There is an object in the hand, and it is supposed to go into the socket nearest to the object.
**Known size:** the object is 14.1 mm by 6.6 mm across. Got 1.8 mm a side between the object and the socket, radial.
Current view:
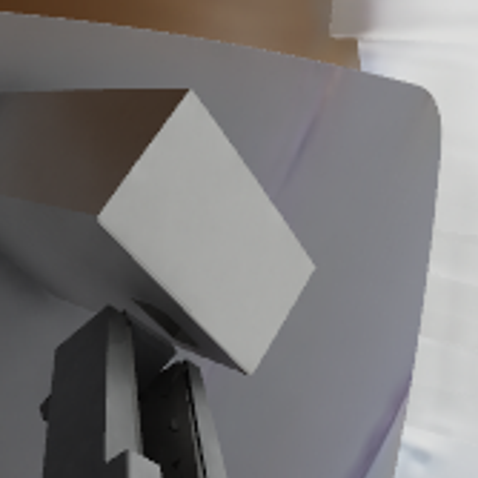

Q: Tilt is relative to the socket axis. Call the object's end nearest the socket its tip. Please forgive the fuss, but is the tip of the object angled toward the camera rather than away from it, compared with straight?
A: Yes
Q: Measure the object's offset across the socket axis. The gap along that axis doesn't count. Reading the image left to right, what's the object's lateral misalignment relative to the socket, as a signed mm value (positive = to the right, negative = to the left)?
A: -2 mm
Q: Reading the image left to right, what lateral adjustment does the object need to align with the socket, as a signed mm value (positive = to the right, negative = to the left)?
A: +2 mm
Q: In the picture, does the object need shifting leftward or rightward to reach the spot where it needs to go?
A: It needs shifting rightward.
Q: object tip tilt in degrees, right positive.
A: 9
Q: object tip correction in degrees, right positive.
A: -9
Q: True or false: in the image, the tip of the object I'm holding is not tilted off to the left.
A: True
